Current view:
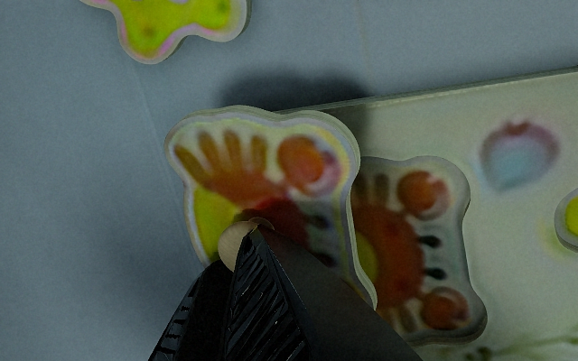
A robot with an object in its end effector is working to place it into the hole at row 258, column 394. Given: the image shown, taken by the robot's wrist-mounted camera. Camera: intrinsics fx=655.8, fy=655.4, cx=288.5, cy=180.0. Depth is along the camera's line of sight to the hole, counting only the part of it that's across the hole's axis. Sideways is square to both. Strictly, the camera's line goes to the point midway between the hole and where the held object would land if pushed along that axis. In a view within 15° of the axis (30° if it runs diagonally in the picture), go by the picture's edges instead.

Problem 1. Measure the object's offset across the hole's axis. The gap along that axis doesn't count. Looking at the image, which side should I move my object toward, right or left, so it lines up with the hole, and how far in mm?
Right, 30.0 mm
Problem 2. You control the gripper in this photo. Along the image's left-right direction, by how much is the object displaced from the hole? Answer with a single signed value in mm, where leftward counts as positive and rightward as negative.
+30.0 mm
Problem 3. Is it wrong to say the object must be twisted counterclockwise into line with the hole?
No
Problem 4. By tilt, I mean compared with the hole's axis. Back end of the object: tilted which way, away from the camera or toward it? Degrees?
Away from the camera, 6°
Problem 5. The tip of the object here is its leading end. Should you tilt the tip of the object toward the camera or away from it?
away
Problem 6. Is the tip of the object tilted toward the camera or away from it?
toward
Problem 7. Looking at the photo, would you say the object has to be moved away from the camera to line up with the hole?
Yes
